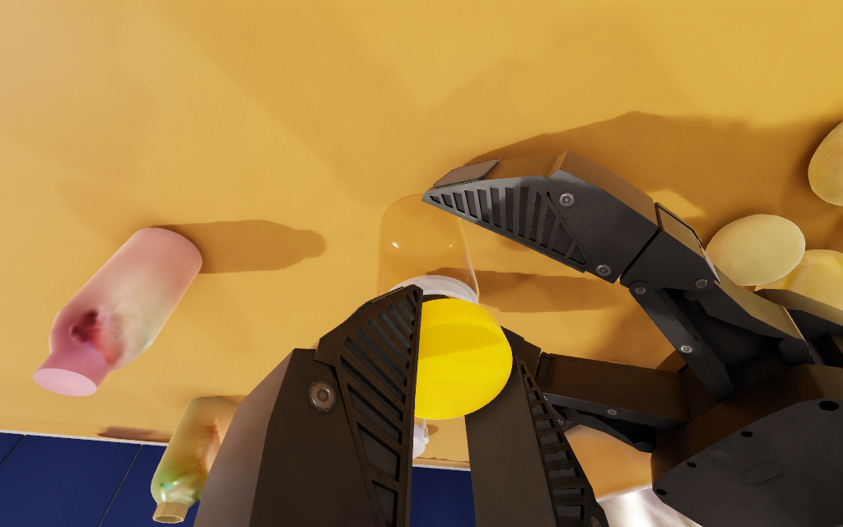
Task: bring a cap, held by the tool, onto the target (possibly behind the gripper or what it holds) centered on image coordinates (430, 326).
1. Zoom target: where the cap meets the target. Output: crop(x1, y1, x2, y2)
crop(310, 250, 540, 480)
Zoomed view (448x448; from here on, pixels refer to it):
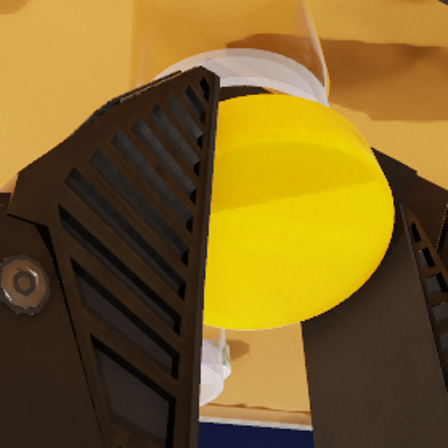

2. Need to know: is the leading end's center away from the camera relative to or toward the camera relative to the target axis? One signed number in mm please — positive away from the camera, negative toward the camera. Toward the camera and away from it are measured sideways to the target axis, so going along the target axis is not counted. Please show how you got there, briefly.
Leading end at [255, 194], target at [234, 149]
Gap along the axis ≈ 9.1 mm
Pushed straight on, it lands at [250, 154]
Its miss has a component of 7.1 px away from the camera
Scale that way ≈ 3.36 px/mm
Offset = 7.1 / 3.36 = 2.1 mm
So: 2.1

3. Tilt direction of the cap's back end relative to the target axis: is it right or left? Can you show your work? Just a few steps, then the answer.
Leading end at [255, 194]
10 mm back along its center line: [265, 234]
If it were straight, that would be at [261, 243]
The difference has a component of 4.0 px right
At about 5.95 px/mm, that's 4.0 / 5.95 = 0.7 mm
Its back end leans asin(0.7 / 10) = 4° that way, so its leading end points left
So: Right

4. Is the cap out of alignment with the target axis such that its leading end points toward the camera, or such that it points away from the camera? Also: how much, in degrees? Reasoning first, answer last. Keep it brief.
Leading end at [255, 194]
10 mm back along its center line: [265, 234]
If it were straight, that would be at [261, 243]
The difference has a component of 7.6 px toward the camera
At about 3.28 px/mm, that's 7.6 / 3.28 = 2.3 mm
Its back end leans asin(2.3 / 10) = 13° that way, so its leading end points away from the camera
So: 13° away
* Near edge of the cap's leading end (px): [241, 92]
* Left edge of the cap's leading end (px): [134, 213]
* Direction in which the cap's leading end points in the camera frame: [-0.11, -0.45, 0.89]
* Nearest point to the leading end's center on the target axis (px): [238, 189]
